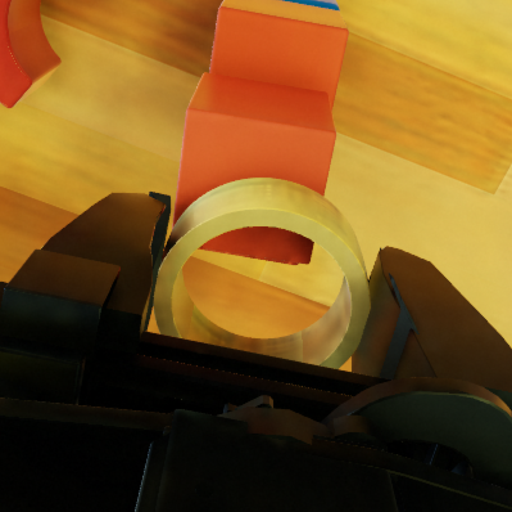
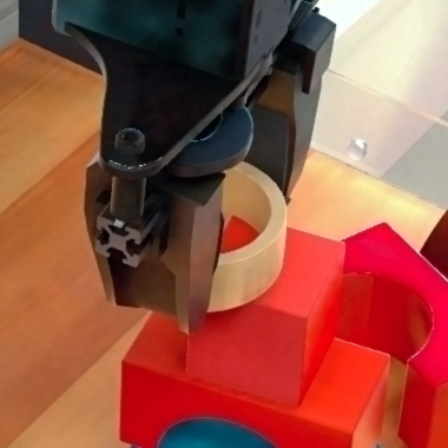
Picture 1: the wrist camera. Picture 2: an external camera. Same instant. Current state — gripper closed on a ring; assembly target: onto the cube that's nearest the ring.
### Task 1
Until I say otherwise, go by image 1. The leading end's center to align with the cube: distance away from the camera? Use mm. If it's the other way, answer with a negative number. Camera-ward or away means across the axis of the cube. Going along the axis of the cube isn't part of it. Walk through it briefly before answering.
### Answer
Image 1: leading end at [262, 269], cube at [251, 191]
Image 2: leading end at [197, 254], cube at [269, 262]
Let g be the gap along the axis, d the offset away from image 1's camera, and s the offset to the right in image 1
s ≈ 3.5 mm
In image 1 it looks 15.8 mm out along the axis: 0.37 g + 0.93 d - 0.03 s = 15.8
In image 2 it looks 0.4 mm out along the axis: 0.74 g + 0.13 d - 0.66 s = 0.4
Solving: g = 0.7 mm, d = 16.8 mm
Final answer: -16.8
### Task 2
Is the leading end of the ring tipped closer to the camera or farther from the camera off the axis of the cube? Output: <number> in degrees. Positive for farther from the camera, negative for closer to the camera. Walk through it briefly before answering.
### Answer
If it were straight, the ring would be seen about 28° from end-on
It's seen about 29° from end-on
Its tail end leans 29 - 28 = 1° farther from the camera, so its leading end points closer to the camera
Final answer: -1
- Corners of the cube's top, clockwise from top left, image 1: [186, 107], [339, 132], [310, 267], [169, 246]
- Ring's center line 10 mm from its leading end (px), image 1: [261, 294]
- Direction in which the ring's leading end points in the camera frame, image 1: [0.03, -0.39, 0.92]
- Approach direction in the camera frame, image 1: [0.03, -0.38, 0.92]
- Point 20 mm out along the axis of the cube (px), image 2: [275, 199]
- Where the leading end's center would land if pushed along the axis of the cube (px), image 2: [197, 256]
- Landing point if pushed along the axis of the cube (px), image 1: [262, 268]
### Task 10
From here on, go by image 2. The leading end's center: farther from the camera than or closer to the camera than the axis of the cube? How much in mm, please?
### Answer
Farther, 0.2 mm
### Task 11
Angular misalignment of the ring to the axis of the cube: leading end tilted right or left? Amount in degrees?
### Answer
Right, 1°
